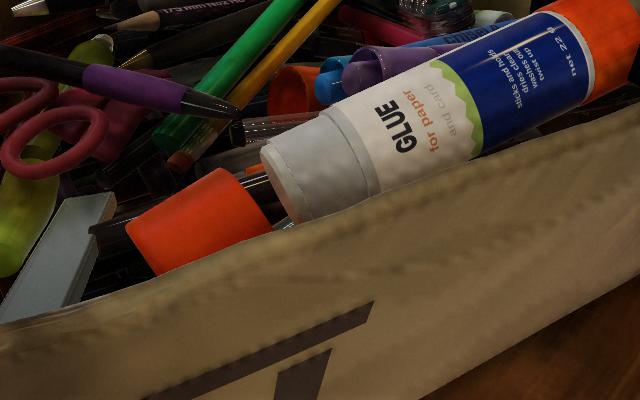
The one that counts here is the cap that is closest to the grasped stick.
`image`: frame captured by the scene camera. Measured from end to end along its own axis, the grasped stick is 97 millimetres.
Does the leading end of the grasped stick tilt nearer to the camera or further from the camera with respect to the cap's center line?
Further
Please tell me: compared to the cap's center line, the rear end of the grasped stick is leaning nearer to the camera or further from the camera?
Nearer
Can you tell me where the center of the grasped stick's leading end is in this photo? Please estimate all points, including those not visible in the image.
(279, 191)
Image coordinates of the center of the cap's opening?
(253, 216)
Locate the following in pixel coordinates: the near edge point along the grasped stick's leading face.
(283, 187)
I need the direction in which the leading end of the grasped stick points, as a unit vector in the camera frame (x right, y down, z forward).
[-0.87, 0.46, -0.16]
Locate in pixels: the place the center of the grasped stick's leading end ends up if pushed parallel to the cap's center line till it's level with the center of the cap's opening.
(249, 211)
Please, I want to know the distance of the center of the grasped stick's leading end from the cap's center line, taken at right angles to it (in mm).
1.5 mm
